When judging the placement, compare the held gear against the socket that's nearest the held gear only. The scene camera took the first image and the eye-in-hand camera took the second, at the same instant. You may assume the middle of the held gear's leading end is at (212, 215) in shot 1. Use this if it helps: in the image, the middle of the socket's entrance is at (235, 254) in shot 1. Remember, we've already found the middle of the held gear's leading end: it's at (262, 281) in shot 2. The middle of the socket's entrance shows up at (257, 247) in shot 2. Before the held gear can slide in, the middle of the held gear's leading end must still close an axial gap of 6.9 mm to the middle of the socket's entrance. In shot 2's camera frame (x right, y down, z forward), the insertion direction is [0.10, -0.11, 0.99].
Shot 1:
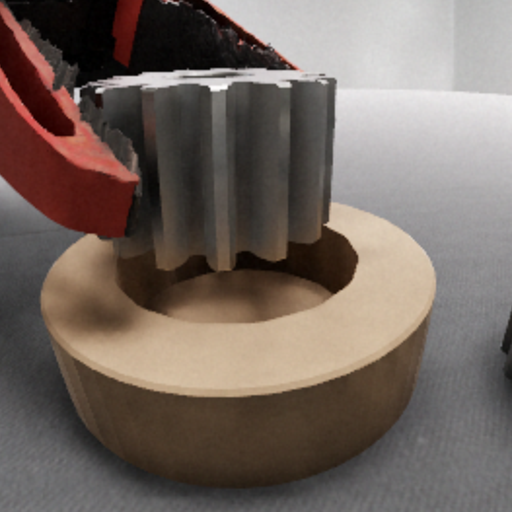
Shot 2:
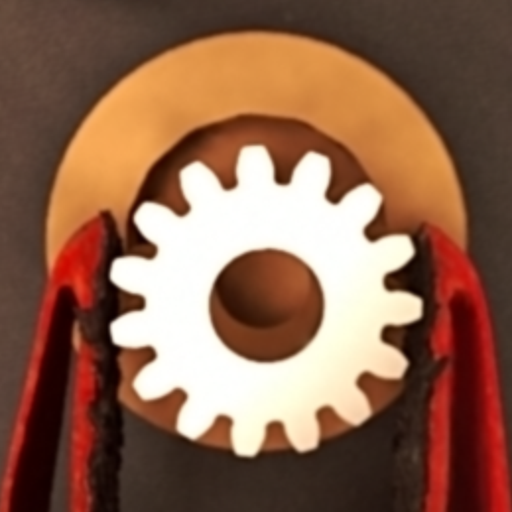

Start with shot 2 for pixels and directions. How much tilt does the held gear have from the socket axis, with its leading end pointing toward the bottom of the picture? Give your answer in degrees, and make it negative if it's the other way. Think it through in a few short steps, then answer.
Leading end at (262, 281)
20 mm back along its center line: (265, 300)
If it were straight, that would be at (264, 305)
The difference has a component of 5.5 px toward the top of the picture
At about 7.14 px/mm, that's 5.5 / 7.14 = 0.8 mm
Its tail end leans asin(0.8 / 20) = 2° that way, so its leading end points toward the bottom of the picture
Answer: 2
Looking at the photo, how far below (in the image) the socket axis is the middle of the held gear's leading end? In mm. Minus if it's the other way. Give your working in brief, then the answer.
Leading end at (262, 281), socket at (257, 247)
Gap along the axis ≈ 6.9 mm
Pushed straight in, it lands at (261, 274)
Its miss has a component of 26.9 px toward the bottom of the picture
Scale that way ≈ 5.92 px/mm
Offset = 26.9 / 5.92 = 4.5 mm
Answer: 4.5
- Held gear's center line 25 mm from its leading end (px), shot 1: (207, 76)
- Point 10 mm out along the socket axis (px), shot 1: (232, 202)
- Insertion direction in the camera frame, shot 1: [0.02, 0.93, 0.37]
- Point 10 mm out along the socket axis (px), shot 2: (258, 256)
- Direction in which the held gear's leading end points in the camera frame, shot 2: [0.10, -0.08, 0.99]
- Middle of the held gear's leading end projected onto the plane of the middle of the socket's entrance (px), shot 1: (214, 249)
